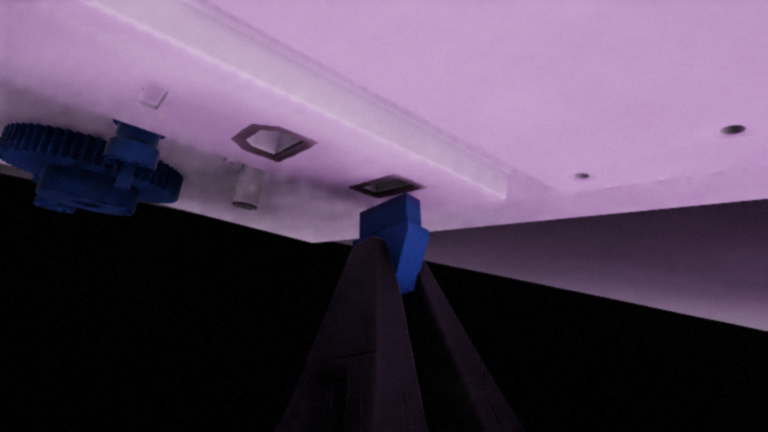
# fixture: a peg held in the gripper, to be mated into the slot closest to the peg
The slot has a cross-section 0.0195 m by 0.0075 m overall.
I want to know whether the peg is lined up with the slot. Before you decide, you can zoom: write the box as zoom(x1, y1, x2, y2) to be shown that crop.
zoom(330, 130, 470, 270)
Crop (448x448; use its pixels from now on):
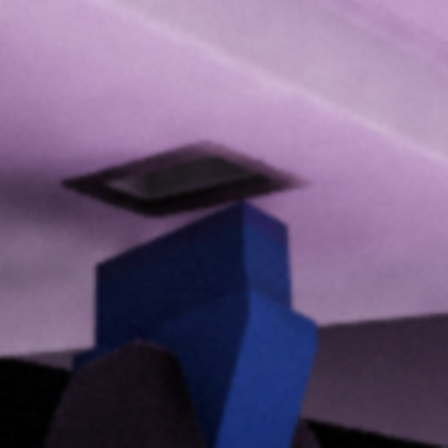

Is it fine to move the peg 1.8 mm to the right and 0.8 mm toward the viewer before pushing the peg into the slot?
Not yet. That move goes the wrong way. Tilt the peg's back end 9° to the left and 13° away from the viewer, pivoting on its leading end. Turn it 8° anticlockwise, as seen from its back end. Move the peg 1.8 mm to the left and 0.8 mm toward the viewer. Then guide it straight in.
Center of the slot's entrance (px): [178, 183]
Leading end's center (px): [188, 245]
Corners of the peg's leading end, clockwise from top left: [93, 264], [242, 199], [288, 225], [140, 285]
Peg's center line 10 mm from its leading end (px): [191, 343]
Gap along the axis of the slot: 5.5 mm
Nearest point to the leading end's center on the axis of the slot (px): [169, 240]
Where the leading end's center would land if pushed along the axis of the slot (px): [197, 189]
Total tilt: 15°
